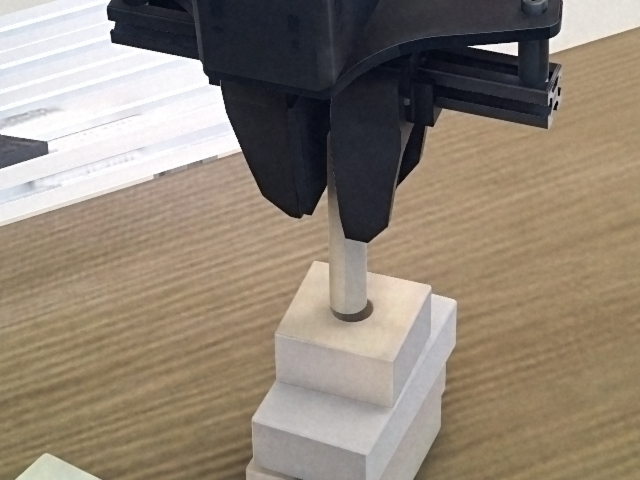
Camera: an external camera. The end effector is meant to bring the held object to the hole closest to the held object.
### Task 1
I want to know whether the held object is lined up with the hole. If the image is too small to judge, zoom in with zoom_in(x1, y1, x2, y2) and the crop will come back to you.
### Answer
zoom_in(280, 200, 420, 340)
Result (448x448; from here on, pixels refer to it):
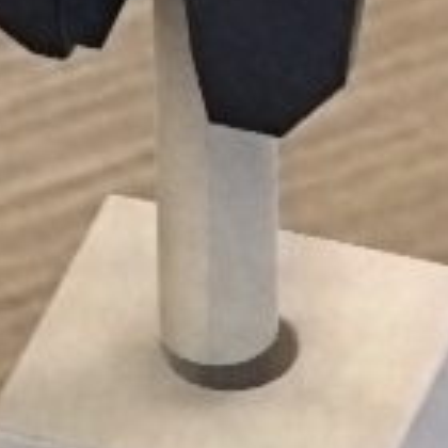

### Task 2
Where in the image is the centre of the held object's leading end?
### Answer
(218, 327)

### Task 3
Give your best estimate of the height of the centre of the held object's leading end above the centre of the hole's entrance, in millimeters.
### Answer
2.8 mm

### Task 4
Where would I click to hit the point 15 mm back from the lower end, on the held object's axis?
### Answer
(216, 167)

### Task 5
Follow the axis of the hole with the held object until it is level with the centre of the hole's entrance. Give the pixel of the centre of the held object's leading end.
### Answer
(218, 357)

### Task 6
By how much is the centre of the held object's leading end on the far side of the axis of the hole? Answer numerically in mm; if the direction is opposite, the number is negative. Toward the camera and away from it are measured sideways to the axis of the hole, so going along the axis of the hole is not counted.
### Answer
-1.4

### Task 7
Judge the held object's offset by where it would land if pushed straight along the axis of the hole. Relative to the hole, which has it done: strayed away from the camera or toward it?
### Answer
toward

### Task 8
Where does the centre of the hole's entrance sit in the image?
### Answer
(230, 345)

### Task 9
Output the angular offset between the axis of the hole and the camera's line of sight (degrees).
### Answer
50 degrees

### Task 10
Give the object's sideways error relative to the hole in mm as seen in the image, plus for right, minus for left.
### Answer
-0.9 mm

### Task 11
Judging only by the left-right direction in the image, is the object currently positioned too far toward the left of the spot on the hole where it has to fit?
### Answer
Yes

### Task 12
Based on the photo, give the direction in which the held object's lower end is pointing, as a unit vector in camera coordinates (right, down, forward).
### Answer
[0.02, 0.79, 0.62]
